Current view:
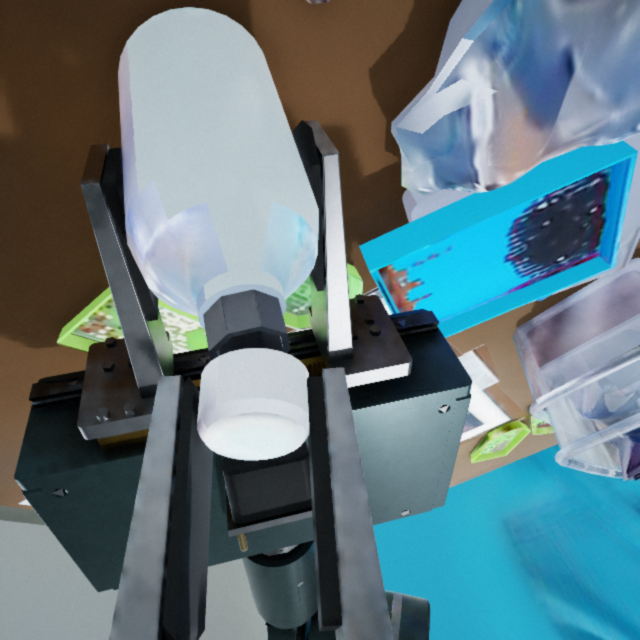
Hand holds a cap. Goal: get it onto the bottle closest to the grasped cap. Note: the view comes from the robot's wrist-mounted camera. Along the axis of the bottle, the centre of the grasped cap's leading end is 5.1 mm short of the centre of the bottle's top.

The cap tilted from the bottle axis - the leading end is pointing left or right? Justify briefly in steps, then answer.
Leading end at (255, 380)
10 mm back along its center line: (255, 424)
If it were straight, that would be at (264, 425)
The difference has a component of 8.6 px left
At about 5.25 px/mm, that's 8.6 / 5.25 = 1.6 mm
Its tail end leans asin(1.6 / 10) = 9° that way, so its leading end points right
So: Right

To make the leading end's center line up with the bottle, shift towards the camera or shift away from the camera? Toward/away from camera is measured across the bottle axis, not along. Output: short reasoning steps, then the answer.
Leading end at (255, 380), bottle at (250, 351)
Gap along the axis ≈ 5.1 mm
Pushed straight on, it lands at (251, 359)
Its miss has a component of 8.4 px away from the camera
Scale that way ≈ 2.52 px/mm
Offset = 8.4 / 2.52 = 3.3 mm
So: Towards

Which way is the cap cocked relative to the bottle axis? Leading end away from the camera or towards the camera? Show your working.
Leading end at (255, 380)
10 mm back along its center line: (255, 424)
If it were straight, that would be at (264, 425)
The difference has a component of 2.0 px towards the camera
At about 2.12 px/mm, that's 2.0 / 2.12 = 0.9 mm
Its tail end leans asin(0.9 / 10) = 5° that way, so its leading end points away from the camera
So: Away
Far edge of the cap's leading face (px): (260, 407)
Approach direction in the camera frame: [-0.24, -0.80, 0.55]
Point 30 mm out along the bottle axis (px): (279, 496)
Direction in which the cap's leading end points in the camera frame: [-0.08, -0.76, 0.64]
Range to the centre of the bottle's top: 10.5 cm
